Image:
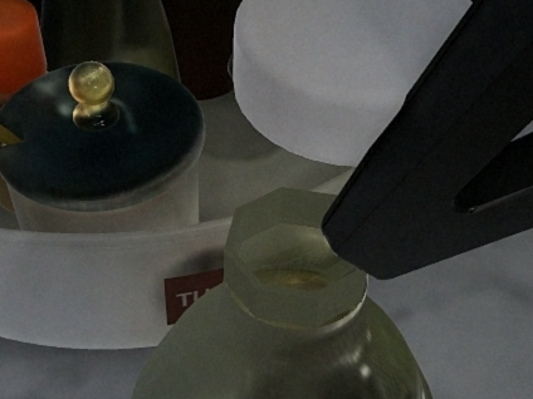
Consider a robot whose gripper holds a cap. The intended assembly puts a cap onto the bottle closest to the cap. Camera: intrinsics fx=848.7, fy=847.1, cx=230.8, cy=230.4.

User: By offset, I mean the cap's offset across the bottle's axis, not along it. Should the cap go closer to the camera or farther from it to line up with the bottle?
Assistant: Farther
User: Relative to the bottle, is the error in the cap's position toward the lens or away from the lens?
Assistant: Toward the lens
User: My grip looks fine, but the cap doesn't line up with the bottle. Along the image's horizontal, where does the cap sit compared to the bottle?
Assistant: To the right of it.
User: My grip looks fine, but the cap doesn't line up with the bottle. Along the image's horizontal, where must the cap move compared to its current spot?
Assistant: To the left of it.
